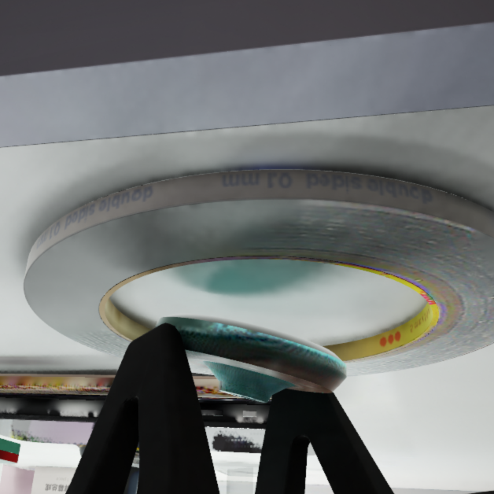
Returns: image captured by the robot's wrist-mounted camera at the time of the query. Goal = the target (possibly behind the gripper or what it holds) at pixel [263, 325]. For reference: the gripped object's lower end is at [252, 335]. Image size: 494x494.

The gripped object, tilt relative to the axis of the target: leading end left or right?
right
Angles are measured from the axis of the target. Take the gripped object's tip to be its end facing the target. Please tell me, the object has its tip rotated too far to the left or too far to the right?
Too far to the right.
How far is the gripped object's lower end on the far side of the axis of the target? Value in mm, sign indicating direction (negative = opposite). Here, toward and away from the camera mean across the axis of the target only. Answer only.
-12
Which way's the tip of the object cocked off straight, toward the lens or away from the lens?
Toward
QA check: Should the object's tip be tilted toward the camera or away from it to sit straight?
The tip should be tilted 9° away from the camera.
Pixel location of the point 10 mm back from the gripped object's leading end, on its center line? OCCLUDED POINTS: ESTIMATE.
[242, 378]
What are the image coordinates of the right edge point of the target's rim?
[427, 329]
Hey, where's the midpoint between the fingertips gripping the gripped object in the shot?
[231, 357]
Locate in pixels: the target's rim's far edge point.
[262, 366]
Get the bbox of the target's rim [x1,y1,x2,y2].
[105, 260, 433, 366]
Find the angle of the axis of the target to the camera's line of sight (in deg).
72
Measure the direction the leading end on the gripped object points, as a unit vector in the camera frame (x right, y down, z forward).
[0.25, -0.94, 0.23]
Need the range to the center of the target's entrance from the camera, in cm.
14.4 cm
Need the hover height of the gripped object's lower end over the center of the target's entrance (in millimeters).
6
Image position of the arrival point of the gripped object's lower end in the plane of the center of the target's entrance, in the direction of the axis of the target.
[252, 309]
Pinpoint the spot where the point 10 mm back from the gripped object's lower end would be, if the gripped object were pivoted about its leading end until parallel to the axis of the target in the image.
[251, 379]
